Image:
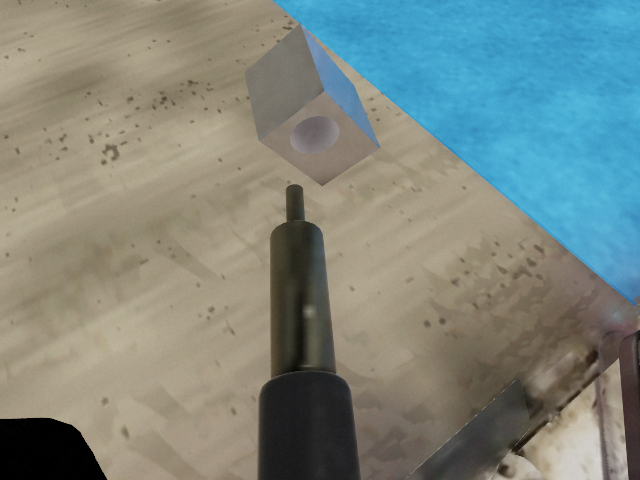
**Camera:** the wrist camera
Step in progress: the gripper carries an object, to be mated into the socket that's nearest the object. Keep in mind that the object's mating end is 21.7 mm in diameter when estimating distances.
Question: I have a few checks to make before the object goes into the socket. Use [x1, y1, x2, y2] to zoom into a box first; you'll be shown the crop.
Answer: [120, 80, 450, 410]
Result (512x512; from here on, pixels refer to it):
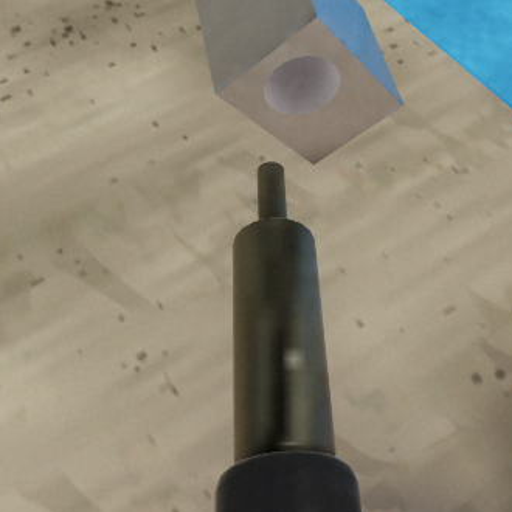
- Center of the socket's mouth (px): [302, 87]
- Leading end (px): [270, 170]
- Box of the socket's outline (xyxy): [264, 56, 340, 115]
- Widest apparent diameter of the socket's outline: 78 px
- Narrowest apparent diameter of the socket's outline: 56 px
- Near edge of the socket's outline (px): [295, 57]
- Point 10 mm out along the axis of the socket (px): [309, 110]
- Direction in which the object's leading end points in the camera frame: [-0.07, -0.81, 0.59]
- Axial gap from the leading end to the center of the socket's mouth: 25 mm
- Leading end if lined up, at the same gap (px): [321, 148]
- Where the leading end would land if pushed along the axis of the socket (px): [254, 108]

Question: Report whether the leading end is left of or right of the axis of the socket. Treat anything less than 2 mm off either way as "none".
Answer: Left

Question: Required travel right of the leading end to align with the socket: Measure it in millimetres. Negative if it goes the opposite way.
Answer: 16

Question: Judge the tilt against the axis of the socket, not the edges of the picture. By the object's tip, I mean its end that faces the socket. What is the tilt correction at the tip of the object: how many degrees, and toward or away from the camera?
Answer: 5° toward the camera

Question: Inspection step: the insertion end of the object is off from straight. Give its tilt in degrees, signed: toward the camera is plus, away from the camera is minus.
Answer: -5°

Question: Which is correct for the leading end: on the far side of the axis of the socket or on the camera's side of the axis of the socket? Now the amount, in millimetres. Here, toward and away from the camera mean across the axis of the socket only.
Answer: Far side, 3 mm

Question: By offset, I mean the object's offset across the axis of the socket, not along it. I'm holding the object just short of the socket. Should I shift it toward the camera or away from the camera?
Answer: I should shift it toward the camera.
